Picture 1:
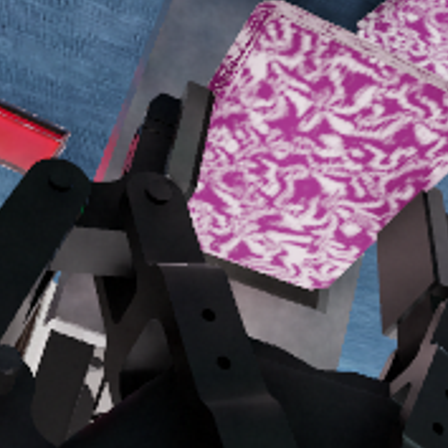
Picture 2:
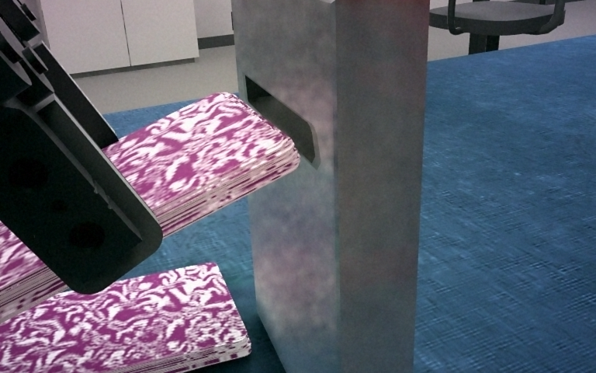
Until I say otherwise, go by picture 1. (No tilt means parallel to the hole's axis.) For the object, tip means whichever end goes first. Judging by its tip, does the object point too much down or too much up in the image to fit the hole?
down

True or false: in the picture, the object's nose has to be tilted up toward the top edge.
True

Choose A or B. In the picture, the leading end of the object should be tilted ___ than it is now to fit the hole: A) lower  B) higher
B

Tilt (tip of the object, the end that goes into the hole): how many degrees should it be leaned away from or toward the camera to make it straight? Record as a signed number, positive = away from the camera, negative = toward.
9.6°

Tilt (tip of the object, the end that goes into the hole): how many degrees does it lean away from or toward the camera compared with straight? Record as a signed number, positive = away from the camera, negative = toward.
-9.6°

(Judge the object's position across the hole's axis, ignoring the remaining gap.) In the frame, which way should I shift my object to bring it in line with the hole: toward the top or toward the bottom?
bottom

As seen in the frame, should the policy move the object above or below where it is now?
Below

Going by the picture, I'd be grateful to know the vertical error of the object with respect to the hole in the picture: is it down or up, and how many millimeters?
Up, 2.9 mm

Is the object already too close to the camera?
Yes

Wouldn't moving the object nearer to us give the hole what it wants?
No

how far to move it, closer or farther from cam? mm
farther, 1.4 mm
